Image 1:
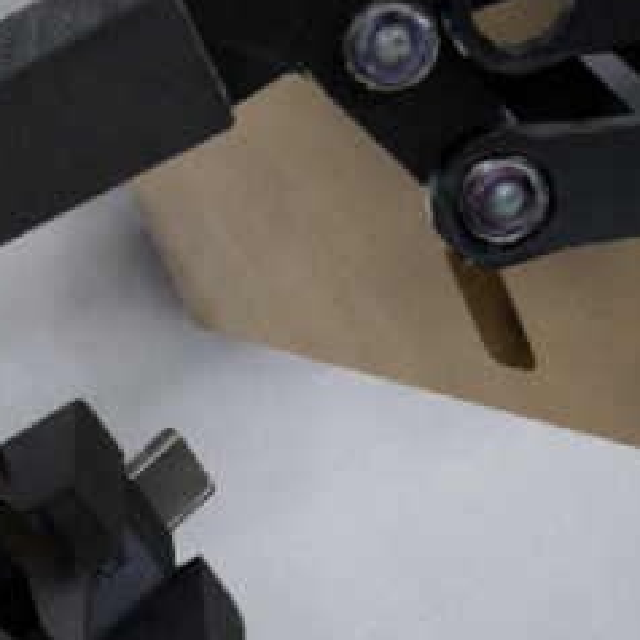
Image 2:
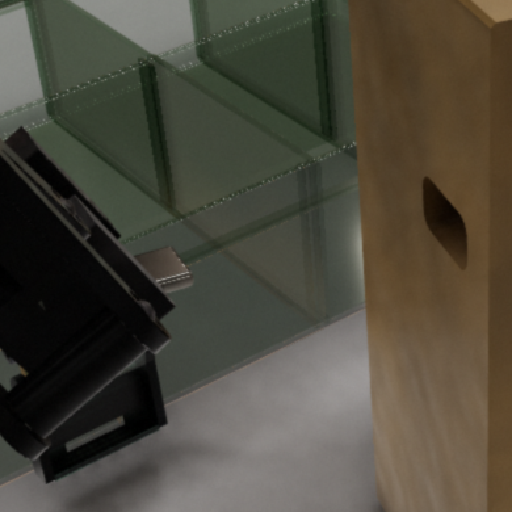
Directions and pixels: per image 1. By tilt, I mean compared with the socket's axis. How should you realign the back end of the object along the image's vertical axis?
Tilt it up
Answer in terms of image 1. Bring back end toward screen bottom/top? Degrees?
Toward screen top, 8°
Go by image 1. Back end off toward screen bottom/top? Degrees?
Toward screen bottom, 8°
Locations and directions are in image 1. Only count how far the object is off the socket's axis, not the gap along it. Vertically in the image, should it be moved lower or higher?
Lower
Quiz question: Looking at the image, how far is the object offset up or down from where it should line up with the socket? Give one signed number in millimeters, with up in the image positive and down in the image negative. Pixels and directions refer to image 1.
+4.6 mm
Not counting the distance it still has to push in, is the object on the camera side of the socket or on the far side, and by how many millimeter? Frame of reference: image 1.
On the camera side, 2.5 mm.
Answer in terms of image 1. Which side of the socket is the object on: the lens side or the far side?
the lens side
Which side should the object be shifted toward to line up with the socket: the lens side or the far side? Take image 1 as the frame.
the far side
